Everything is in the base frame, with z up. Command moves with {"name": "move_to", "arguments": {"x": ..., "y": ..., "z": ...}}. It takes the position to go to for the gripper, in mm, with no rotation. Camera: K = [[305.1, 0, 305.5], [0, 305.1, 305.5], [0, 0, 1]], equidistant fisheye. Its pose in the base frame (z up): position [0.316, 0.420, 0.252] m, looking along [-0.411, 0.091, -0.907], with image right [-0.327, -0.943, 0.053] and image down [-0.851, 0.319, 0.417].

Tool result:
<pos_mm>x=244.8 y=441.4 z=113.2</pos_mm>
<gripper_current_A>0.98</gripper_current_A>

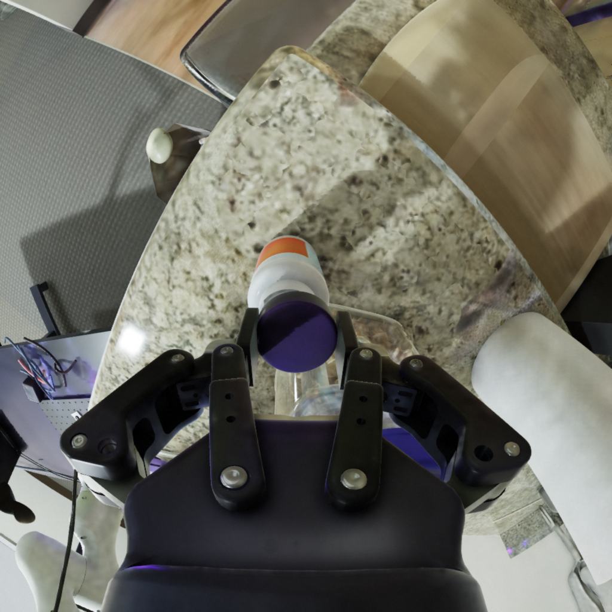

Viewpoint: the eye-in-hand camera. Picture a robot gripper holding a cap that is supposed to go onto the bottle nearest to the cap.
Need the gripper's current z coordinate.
113.2

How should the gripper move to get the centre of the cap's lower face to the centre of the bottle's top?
{"name": "move_to", "arguments": {"x": 246.1, "y": 444.8, "z": 103.9}}

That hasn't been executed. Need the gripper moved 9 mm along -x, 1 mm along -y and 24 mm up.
{"name": "move_to", "arguments": {"x": 235.8, "y": 440.4, "z": 137.2}}

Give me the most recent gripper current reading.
0.98 A
